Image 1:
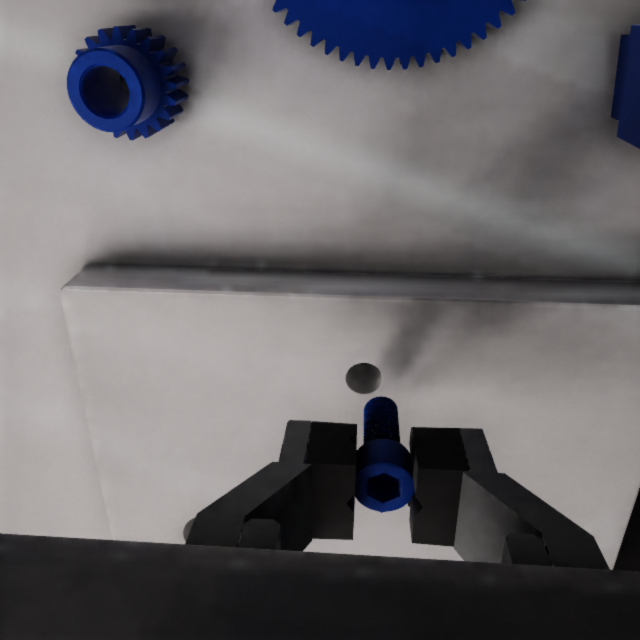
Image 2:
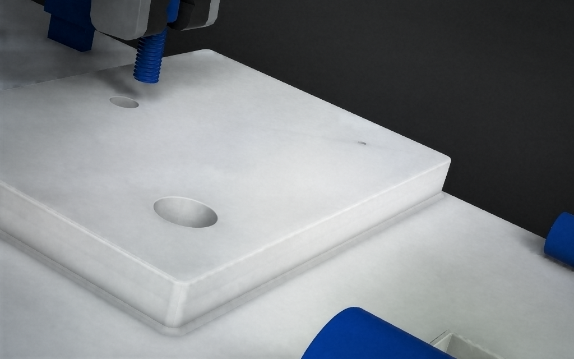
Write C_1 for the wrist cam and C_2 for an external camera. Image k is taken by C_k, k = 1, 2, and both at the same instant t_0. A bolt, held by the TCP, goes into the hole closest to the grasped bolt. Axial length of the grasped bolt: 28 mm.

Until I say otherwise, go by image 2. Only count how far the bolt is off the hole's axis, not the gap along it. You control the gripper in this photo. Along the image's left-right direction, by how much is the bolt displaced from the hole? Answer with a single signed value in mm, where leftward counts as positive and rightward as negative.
-5 mm

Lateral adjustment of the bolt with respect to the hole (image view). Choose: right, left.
Left

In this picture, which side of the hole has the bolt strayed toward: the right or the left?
It has strayed toward the right.

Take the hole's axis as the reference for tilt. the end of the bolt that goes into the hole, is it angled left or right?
right

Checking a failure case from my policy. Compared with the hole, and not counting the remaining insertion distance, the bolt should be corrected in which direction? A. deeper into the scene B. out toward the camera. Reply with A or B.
B

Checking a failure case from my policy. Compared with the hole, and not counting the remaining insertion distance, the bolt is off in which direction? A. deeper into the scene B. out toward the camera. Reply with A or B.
A
